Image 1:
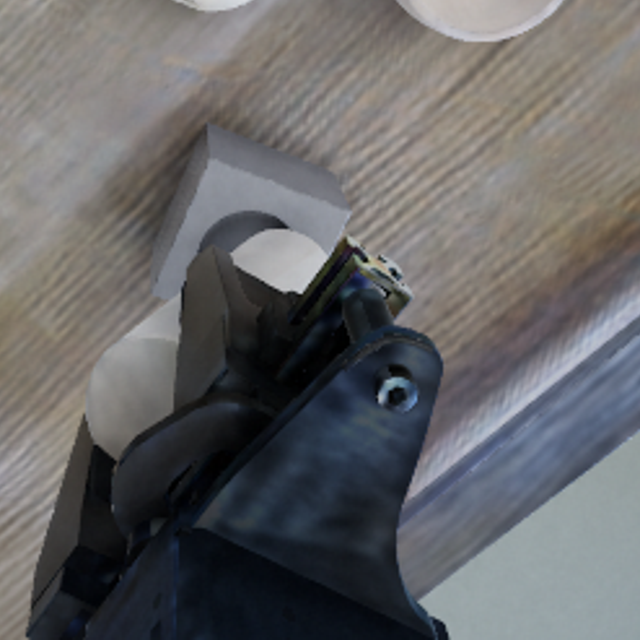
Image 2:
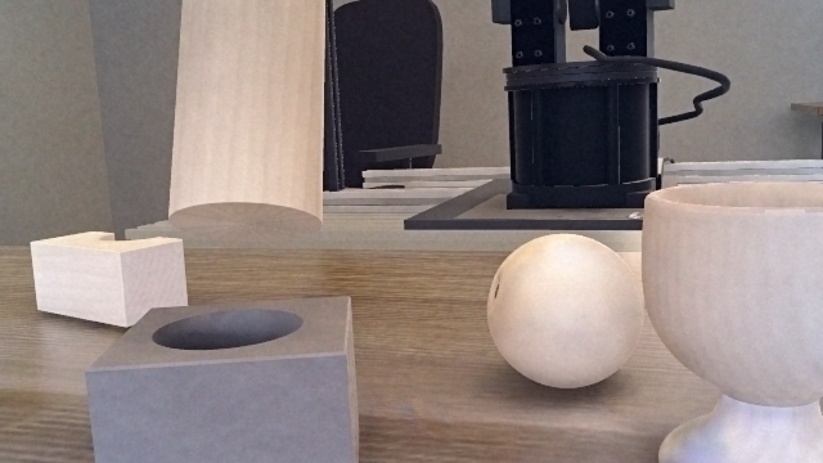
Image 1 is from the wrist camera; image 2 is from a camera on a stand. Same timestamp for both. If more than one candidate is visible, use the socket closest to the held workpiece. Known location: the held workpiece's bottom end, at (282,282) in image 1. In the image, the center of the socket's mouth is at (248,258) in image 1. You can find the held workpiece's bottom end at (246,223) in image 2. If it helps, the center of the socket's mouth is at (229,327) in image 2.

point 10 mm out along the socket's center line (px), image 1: (251,274)
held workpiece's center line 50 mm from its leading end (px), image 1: (228,342)
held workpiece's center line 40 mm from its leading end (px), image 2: (252,42)
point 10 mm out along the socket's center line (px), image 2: (224,281)
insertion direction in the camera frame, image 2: [0.05, 0.99, 0.15]
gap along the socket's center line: 22.5 mm
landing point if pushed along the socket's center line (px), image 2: (255,333)
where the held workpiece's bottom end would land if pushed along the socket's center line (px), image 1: (273,247)
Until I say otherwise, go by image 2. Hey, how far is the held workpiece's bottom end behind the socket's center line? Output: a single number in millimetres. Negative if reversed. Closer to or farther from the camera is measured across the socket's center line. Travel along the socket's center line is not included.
-6.5
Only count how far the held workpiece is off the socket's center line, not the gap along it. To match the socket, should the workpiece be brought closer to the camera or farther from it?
Farther
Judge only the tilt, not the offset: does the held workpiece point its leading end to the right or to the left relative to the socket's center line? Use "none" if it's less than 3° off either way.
left
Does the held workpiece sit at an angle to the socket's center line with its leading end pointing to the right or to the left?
left
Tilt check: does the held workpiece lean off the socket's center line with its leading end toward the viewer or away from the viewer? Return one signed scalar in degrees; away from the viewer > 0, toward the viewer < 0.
-23
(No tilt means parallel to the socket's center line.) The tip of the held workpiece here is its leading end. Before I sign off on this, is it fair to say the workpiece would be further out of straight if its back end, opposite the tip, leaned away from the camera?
Yes
